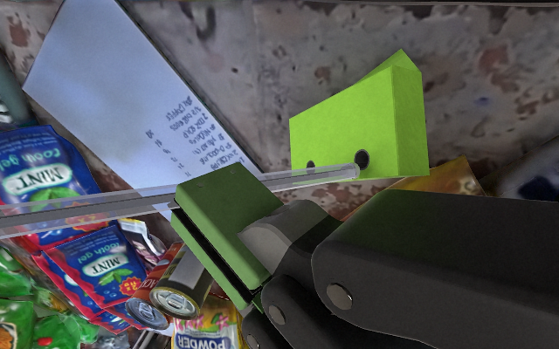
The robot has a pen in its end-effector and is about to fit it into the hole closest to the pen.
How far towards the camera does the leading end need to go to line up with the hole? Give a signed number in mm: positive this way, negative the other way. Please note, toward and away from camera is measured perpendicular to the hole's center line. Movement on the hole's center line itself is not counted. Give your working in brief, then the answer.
Leading end at (354, 170), hole at (361, 159)
Gap along the axis ≈ 4.9 mm
Pushed straight in, it lands at (362, 170)
Its miss has a component of 0.7 px nearer to the camera
Scale that way ≈ 1.54 px/mm
Offset = 0.7 / 1.54 = 0.5 mm
Answer: -0.5

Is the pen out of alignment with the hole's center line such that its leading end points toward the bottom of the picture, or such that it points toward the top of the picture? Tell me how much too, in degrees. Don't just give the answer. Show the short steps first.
Leading end at (354, 170)
50 mm back along its center line: (263, 183)
If it were straight, that would be at (257, 171)
The difference has a component of 12.2 px toward the bottom of the picture
At about 2.64 px/mm, that's 12.2 / 2.64 = 4.6 mm
Its tail end leans asin(4.6 / 50) = 5° that way, so its leading end points toward the top of the picture
Answer: up, 5 deg

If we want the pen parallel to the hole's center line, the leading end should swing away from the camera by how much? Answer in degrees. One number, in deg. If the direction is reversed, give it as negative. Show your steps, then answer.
Leading end at (354, 170)
50 mm back along its center line: (263, 183)
If it were straight, that would be at (257, 171)
The difference has a component of 5.2 px nearer to the camera
At about 1.07 px/mm, that's 5.2 / 1.07 = 4.9 mm
Its tail end leans asin(4.9 / 50) = 6° that way, so its leading end points further from the camera
Answer: -6
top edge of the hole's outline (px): (361, 150)
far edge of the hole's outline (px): (355, 159)
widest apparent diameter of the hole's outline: 18 px
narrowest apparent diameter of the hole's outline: 13 px
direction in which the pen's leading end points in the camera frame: [0.83, -0.11, 0.55]
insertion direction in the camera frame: [0.88, -0.01, 0.47]
